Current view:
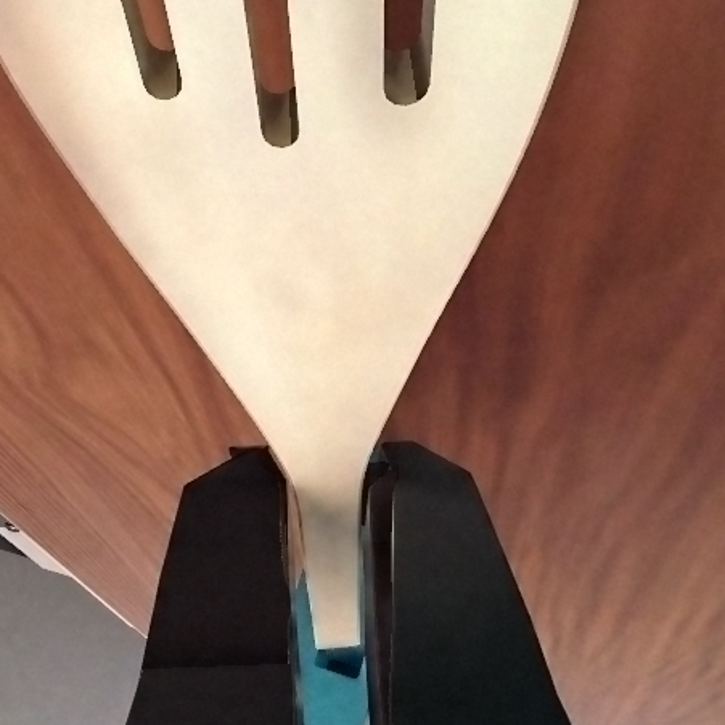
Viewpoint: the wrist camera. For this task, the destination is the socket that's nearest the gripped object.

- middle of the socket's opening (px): x=340, y=655
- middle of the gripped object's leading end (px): x=336, y=633
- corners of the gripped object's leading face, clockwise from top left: x=314, y=618, x=356, y=616, x=359, y=648, x=316, y=650
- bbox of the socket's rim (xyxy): [314, 633, 367, 678]

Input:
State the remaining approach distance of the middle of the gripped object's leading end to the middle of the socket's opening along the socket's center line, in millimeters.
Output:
Hard to tell from nearly end-on: about 13 to 31 mm. A look from the side would help.
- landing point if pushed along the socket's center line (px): x=340, y=655
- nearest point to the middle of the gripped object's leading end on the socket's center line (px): x=337, y=633

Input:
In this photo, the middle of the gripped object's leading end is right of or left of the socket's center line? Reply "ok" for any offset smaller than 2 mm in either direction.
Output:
ok

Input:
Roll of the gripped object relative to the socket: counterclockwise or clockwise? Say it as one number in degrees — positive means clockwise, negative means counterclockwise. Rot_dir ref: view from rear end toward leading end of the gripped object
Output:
-21

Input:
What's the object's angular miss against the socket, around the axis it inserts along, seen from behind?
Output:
21 degrees counterclockwise

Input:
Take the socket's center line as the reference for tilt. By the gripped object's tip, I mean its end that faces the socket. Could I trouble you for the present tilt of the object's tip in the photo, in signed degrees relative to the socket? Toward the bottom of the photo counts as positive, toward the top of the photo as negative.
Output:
+2°

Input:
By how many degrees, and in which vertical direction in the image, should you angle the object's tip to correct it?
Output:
2° up

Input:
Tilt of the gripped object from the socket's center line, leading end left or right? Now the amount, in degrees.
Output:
0°
